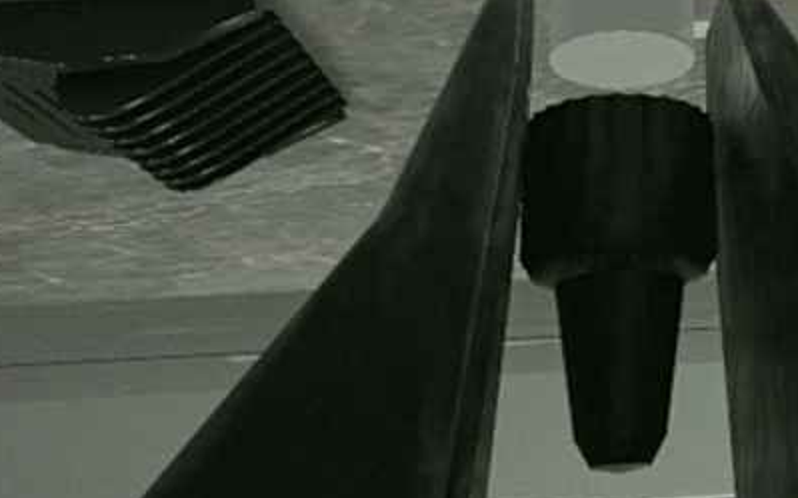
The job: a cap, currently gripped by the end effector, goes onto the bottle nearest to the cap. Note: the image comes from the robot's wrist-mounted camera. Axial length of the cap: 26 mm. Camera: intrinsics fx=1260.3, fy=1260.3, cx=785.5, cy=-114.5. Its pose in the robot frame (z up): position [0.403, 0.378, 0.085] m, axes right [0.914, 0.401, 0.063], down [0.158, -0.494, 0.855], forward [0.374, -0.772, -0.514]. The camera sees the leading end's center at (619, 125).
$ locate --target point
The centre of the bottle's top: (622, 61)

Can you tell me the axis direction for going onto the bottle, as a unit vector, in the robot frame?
[0.00, 0.00, -1.00]
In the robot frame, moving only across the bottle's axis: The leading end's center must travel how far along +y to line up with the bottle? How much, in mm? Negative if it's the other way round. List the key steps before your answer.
Move right ≈ 0.2 mm, along [0.96, 0.30, 0.00]
Move farther from the camera ≈ -3.2 mm, along [0.30, -0.96, 0.00]
y: 0.2 × 0.3 + -3.2 × -0.96 = 3.1 mm
Answer: 3.1
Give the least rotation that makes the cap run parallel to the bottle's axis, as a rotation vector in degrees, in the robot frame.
[-1, -1, 0]
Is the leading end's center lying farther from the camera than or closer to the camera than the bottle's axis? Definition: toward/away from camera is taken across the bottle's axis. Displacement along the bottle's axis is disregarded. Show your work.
Leading end at (619, 125), bottle at (622, 61)
Gap along the axis ≈ 4.3 mm
Pushed straight on, it lands at (619, 76)
Its miss has a component of 15.5 px farther from the camera
Scale that way ≈ 4.81 px/mm
Offset = 15.5 / 4.81 = 3.2 mm
Answer: farther
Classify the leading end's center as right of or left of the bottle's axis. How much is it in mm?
left, 0.2 mm
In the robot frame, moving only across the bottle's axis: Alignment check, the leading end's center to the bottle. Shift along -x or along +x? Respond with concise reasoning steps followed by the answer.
Move right ≈ 0.2 mm, along [0.96, 0.30, 0.00]
Move farther from the camera ≈ -3.2 mm, along [0.30, -0.96, 0.00]
x: 0.2 × 0.96 + -3.2 × 0.3 = -0.8 mm
Answer: -x
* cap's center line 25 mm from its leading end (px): (620, 460)
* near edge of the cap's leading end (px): (619, 91)
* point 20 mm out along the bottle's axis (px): (621, 315)
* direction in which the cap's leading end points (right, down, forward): [-0.07, -0.87, 0.49]
